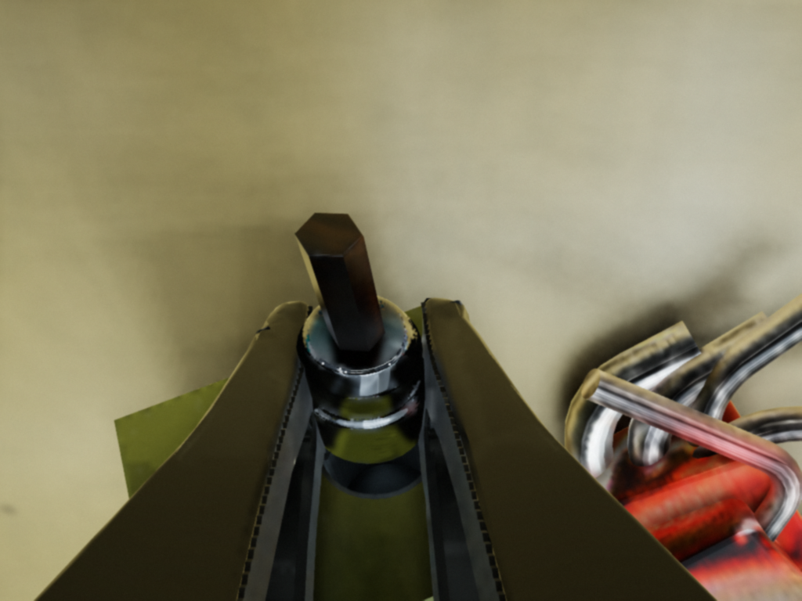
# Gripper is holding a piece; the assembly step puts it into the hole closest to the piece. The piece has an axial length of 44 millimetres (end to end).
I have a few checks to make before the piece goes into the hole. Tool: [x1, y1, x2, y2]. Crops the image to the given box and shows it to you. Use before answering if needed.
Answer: [150, 90, 590, 530]
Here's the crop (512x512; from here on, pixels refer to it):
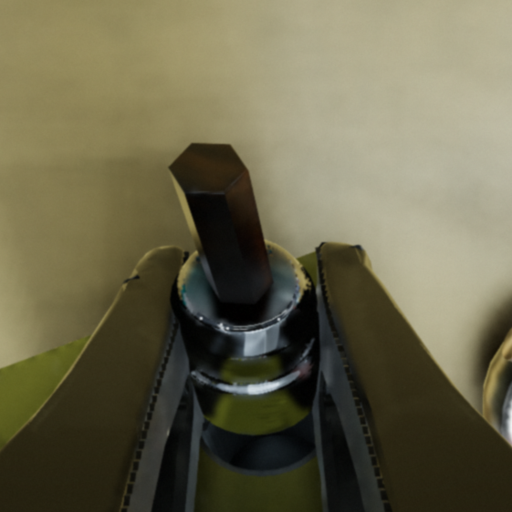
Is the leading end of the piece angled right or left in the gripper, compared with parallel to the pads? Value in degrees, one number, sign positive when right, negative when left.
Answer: 3
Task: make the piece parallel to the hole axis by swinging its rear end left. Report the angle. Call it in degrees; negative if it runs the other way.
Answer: 2
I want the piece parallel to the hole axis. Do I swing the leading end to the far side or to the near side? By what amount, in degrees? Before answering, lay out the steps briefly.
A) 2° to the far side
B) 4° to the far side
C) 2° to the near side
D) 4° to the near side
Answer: Leading end at (253, 377)
30 mm back along its center line: (229, 253)
If it were straight, that would be at (212, 235)
The difference has a component of 20.9 px to the near side
At about 9.19 px/mm, that's 20.9 / 9.19 = 2.3 mm
Its rear end leans asin(2.3 / 30) = 4° that way, so its leading end points to the far side
Answer: D
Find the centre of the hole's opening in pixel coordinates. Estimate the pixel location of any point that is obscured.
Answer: (261, 411)
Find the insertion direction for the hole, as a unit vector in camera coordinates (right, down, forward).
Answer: [0.09, 0.55, 0.83]
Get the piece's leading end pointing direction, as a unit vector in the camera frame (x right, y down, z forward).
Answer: [0.03, 0.49, 0.87]
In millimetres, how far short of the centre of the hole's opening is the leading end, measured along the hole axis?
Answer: 10.0 mm
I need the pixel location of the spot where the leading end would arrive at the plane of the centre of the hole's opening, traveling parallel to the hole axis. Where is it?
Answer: (263, 411)
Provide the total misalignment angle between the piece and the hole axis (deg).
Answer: 5°
